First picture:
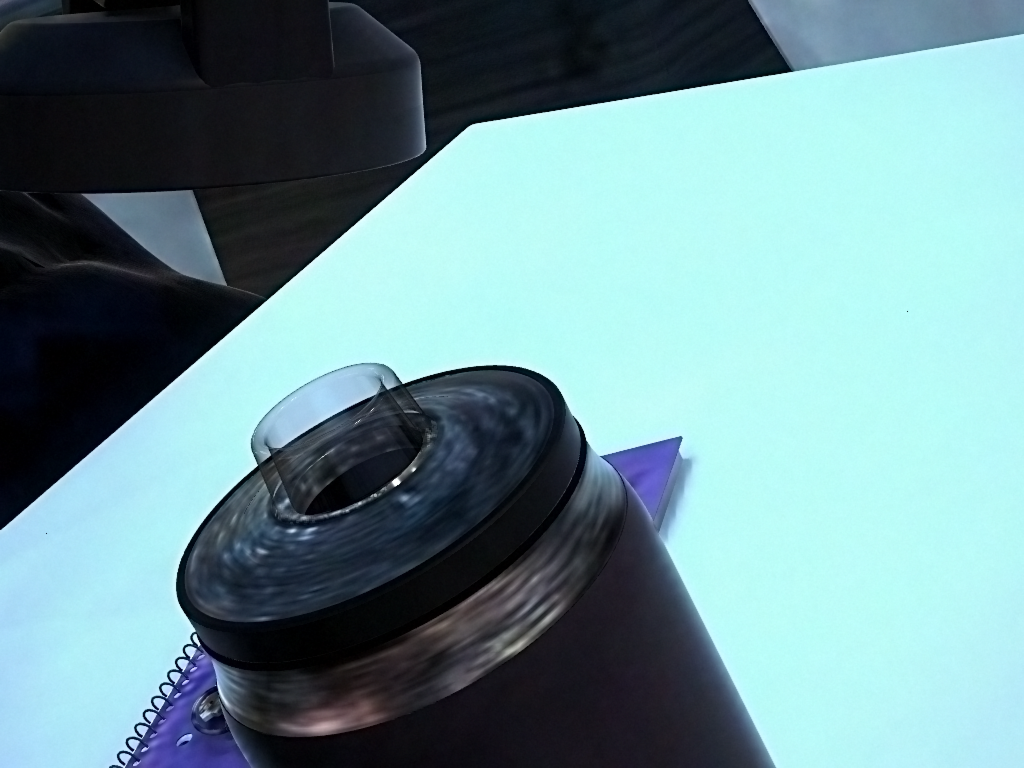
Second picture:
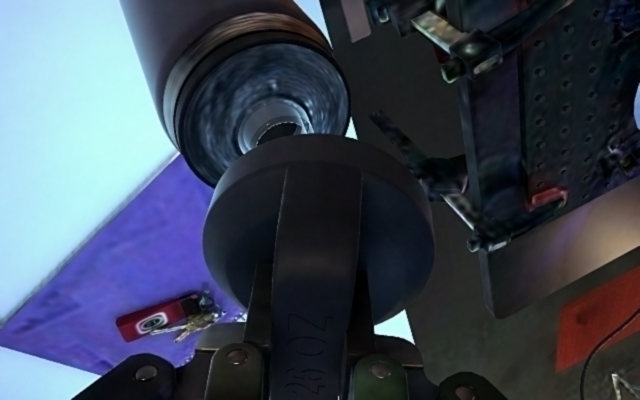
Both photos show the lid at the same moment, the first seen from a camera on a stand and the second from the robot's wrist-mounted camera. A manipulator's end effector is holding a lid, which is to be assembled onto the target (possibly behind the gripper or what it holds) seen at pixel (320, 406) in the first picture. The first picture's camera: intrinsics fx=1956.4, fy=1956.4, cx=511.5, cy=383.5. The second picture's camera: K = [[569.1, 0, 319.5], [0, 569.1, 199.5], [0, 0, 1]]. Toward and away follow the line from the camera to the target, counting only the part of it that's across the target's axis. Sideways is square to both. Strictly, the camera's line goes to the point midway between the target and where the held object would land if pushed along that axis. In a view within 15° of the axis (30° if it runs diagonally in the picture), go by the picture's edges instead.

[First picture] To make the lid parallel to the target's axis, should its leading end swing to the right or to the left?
Right
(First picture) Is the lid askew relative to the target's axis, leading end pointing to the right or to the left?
Left
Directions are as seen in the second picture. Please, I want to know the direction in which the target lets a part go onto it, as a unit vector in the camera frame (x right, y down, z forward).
[-0.37, -0.60, 0.71]
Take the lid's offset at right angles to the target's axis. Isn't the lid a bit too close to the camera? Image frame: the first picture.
No
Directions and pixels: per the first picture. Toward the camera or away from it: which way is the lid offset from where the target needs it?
Away
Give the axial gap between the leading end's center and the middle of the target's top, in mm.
47.5 mm
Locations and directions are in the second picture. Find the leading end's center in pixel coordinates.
[320, 227]
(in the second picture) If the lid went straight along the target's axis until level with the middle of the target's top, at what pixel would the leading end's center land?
[276, 152]
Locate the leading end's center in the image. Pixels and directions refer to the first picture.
[197, 161]
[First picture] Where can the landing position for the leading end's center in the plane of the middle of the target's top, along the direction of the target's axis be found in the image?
[329, 395]
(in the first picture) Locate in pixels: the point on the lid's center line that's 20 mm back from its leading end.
[187, 38]
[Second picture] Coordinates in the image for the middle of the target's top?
[283, 147]
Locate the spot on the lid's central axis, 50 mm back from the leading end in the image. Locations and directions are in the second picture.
[308, 346]
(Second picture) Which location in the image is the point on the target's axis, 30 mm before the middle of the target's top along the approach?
[309, 191]
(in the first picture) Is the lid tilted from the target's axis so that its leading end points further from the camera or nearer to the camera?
Nearer
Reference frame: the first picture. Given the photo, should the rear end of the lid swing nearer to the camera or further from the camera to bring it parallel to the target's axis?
Nearer
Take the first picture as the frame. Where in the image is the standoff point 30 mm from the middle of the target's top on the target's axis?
[238, 261]
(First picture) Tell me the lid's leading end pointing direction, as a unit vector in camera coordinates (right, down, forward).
[0.05, 0.97, 0.23]
